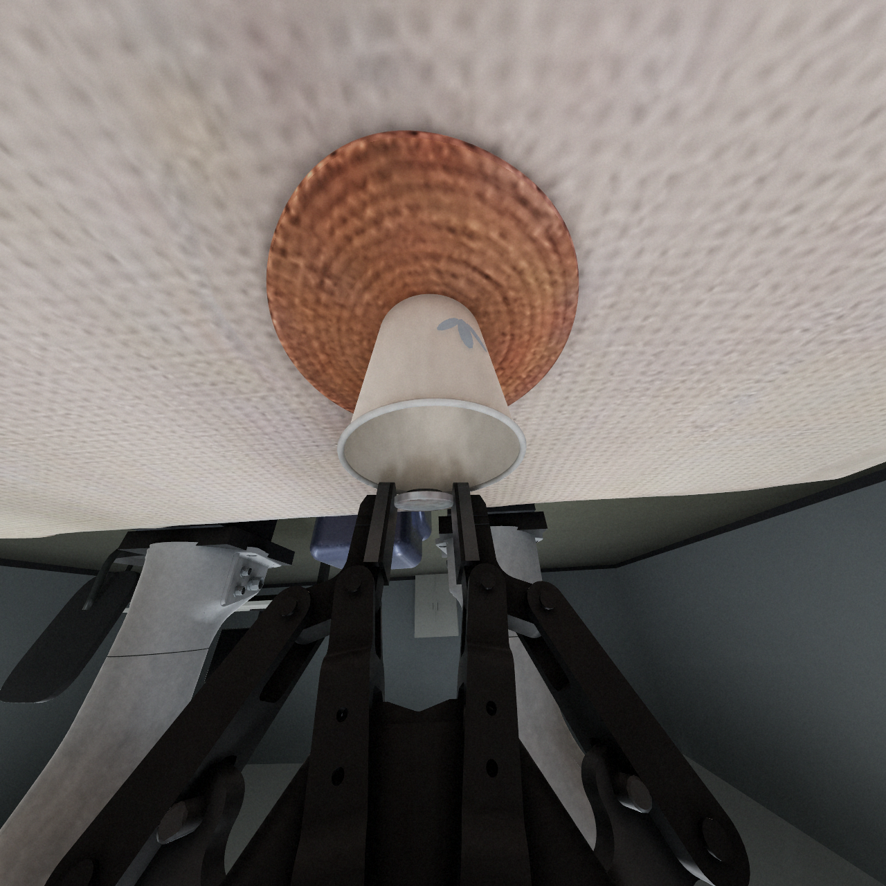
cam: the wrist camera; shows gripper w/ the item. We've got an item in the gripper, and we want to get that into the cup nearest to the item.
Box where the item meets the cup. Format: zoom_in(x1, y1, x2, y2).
zoom_in(210, 310, 550, 650)
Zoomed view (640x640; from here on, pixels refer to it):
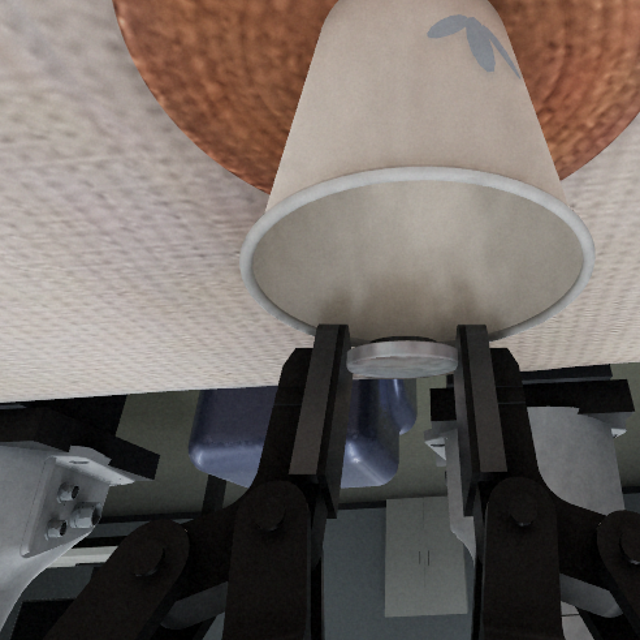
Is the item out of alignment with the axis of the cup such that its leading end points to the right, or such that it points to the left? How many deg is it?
0 degrees
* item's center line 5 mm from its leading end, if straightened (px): (403, 363)
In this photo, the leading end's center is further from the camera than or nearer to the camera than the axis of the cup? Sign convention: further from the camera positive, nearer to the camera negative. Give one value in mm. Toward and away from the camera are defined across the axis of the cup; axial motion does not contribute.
+24.5
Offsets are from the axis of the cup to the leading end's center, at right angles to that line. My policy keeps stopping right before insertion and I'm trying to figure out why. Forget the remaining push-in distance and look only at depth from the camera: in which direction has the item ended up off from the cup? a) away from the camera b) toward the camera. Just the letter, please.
a
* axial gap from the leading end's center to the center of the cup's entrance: 2.4 mm
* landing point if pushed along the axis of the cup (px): (403, 335)
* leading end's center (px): (403, 344)
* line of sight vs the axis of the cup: 61 degrees
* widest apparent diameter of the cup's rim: 333 px
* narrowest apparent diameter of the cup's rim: 166 px
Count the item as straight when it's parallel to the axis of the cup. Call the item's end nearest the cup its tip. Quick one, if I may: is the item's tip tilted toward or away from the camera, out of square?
Toward
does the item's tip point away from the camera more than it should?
no
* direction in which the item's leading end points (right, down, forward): [-0.03, -0.92, 0.40]
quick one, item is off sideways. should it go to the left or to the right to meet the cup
to the right
